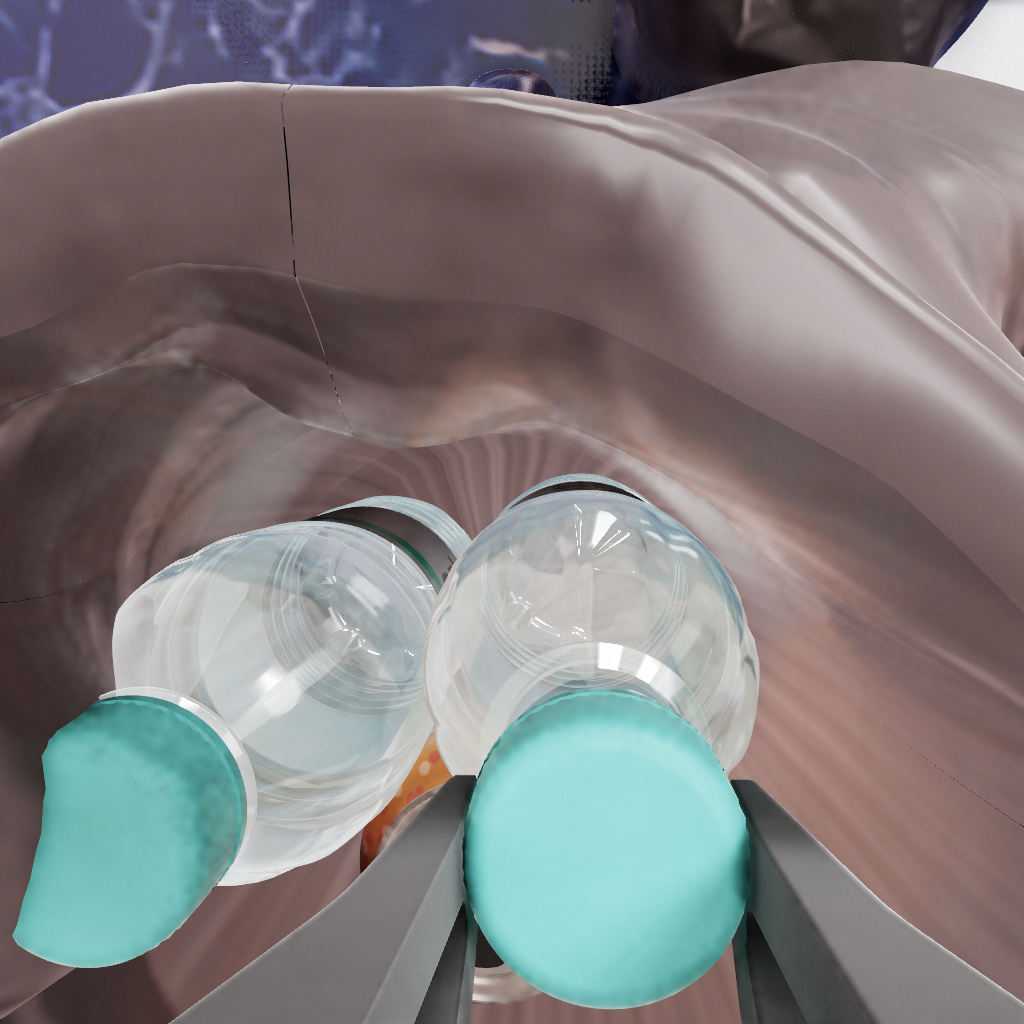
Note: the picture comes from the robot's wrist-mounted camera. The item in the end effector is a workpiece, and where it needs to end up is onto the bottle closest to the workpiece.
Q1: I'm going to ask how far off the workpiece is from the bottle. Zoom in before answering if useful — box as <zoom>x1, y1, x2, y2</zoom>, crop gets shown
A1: <zoom>410, 454, 980, 1024</zoom>
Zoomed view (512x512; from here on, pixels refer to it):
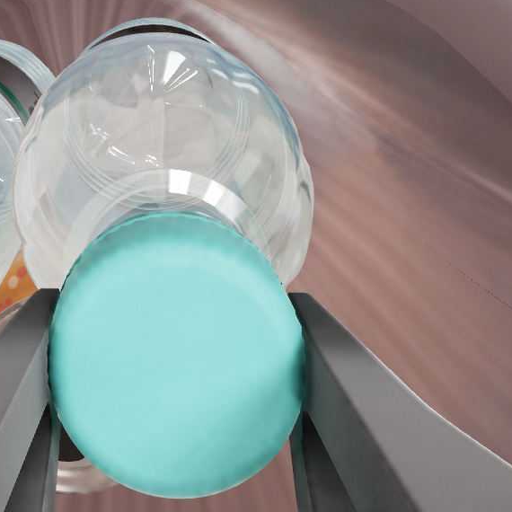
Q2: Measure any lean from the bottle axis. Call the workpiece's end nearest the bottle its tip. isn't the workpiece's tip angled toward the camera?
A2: no
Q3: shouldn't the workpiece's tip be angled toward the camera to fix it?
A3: yes
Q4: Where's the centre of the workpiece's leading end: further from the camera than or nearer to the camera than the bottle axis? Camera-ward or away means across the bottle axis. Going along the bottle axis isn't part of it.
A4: Further
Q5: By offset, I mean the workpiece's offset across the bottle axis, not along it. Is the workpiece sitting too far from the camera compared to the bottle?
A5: Yes
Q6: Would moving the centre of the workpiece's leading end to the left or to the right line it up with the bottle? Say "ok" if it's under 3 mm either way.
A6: ok
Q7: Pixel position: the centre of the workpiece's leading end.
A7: (172, 326)
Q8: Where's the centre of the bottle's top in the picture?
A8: (166, 273)
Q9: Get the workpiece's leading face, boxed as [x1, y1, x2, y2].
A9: [56, 210, 289, 443]
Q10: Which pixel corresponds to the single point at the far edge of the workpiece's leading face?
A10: (182, 443)
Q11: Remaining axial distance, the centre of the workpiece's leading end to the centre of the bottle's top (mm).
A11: 15 mm
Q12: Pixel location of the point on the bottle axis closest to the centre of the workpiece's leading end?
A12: (169, 312)
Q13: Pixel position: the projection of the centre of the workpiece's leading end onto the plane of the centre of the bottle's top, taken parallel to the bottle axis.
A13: (168, 285)
